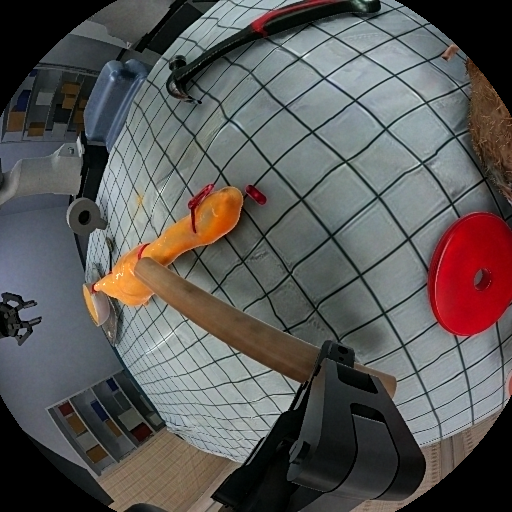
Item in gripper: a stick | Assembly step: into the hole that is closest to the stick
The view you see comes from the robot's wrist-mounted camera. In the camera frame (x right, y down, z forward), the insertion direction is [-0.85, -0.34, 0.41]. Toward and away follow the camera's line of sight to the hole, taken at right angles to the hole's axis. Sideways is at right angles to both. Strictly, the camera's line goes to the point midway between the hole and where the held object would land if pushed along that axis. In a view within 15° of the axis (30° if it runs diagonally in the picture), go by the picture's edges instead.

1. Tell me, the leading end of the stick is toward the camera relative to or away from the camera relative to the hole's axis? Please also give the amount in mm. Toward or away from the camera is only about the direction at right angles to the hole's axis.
Hard to tell from this view: probably between 3.0 mm toward and 7.0 mm away. A closer look or another angle would help.
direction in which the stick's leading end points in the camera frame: [-0.86, -0.34, 0.39]
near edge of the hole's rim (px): (80, 213)
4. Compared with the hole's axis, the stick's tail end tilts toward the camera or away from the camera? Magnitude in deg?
away, 1°
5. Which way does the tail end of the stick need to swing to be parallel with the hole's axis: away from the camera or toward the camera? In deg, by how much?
toward, 1°
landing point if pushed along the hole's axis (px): (85, 218)
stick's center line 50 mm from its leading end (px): (173, 289)
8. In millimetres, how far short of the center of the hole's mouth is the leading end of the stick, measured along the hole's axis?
Unclear from this far: roughly 229 to 275 mm. A closer look would help.
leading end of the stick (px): (144, 268)
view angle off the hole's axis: 18°
